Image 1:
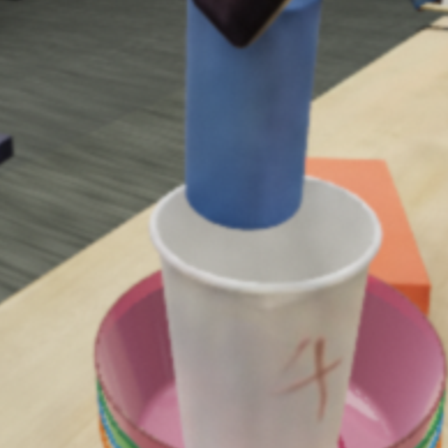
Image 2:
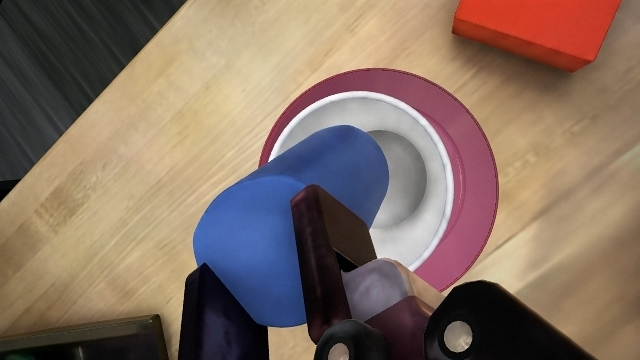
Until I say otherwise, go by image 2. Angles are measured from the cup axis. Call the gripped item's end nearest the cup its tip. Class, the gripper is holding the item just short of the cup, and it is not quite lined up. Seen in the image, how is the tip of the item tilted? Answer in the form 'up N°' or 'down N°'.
up 11°

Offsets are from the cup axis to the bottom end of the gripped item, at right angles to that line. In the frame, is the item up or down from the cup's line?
It's up from the line in the frame.

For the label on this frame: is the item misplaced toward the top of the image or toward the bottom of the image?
Top

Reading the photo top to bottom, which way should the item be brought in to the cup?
Toward the bottom

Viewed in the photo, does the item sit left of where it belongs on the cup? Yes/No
Yes

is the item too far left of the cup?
yes

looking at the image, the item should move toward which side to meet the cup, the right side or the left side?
the right side
